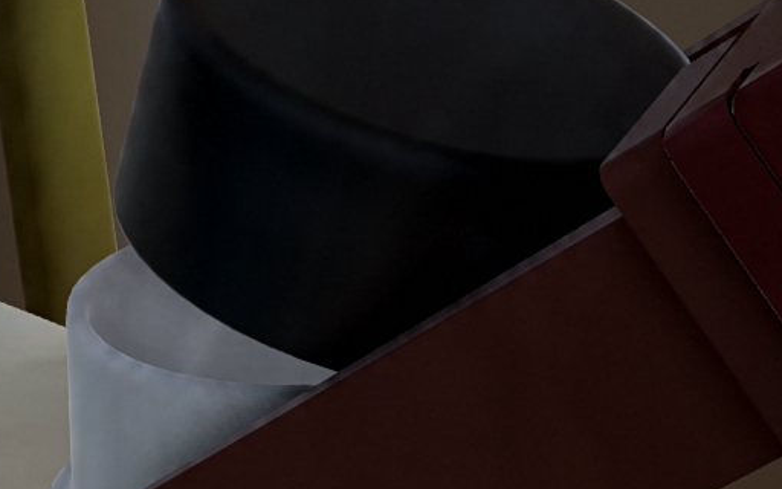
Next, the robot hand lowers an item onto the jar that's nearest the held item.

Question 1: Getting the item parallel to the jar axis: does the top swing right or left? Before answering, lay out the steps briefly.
Leading end at (379, 251)
20 mm back along its center line: (434, 58)
If it were straight, that would be at (378, 45)
The difference has a component of 55.3 px right
At about 11.2 px/mm, that's 55.3 / 11.2 = 4.9 mm
Its top leans asin(4.9 / 20) = 14° that way, so its leading end points left
Answer: Left

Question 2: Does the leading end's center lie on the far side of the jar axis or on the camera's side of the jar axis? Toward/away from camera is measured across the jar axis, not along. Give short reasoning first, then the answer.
Leading end at (379, 251), jar at (289, 298)
Gap along the axis ≈ 7.2 mm
Pushed straight on, it lands at (379, 324)
Its miss has a component of 26.6 px towards the camera
Scale that way ≈ 4.3 px/mm
Offset = 26.6 / 4.3 = 6.2 mm
Answer: Camera's side

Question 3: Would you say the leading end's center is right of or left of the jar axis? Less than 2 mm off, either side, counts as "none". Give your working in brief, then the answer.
Leading end at (379, 251), jar at (289, 298)
Gap along the axis ≈ 7.2 mm
Pushed straight on, it lands at (379, 324)
Its miss has a component of 90.2 px right
Scale that way ≈ 10.78 px/mm
Offset = 90.2 / 10.78 = 8.4 mm
Answer: Right

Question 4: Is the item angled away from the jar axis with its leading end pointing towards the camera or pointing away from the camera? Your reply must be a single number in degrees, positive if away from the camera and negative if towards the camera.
5
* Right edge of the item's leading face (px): (643, 309)
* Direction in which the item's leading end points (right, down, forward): [-0.23, 0.85, 0.47]
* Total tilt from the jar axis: 15°
